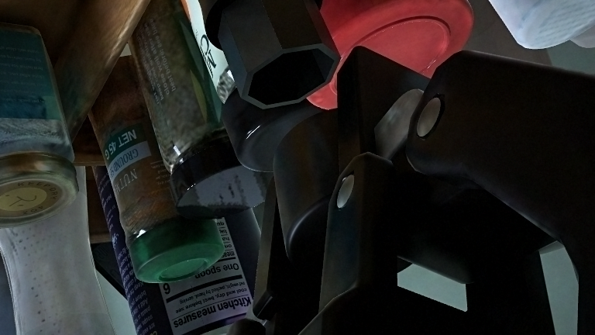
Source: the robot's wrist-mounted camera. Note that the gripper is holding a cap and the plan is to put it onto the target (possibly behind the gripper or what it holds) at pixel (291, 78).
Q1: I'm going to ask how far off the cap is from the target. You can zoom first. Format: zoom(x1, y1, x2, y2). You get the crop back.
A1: zoom(200, 10, 460, 270)
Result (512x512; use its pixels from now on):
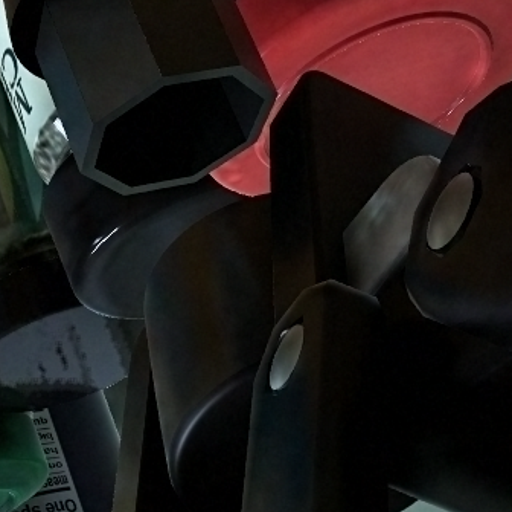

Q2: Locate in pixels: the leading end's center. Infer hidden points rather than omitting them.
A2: (275, 294)

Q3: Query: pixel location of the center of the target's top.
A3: (179, 134)

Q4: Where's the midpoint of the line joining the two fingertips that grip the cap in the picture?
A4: (302, 251)

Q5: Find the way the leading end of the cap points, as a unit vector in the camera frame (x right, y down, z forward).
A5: [-0.16, -0.69, 0.71]

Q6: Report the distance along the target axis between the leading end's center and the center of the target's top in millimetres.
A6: 19.6 mm

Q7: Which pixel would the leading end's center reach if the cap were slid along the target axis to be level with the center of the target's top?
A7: (205, 133)

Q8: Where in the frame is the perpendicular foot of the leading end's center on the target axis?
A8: (248, 297)

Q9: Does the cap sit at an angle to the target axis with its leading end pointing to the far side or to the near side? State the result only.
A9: Far side

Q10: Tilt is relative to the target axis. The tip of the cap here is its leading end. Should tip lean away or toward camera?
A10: toward

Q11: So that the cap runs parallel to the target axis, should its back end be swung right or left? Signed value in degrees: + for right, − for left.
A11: 5

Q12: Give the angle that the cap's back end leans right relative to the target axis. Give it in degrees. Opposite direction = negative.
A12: -5

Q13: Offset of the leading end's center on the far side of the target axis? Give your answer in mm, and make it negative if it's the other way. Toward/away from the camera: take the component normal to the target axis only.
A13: 1.9
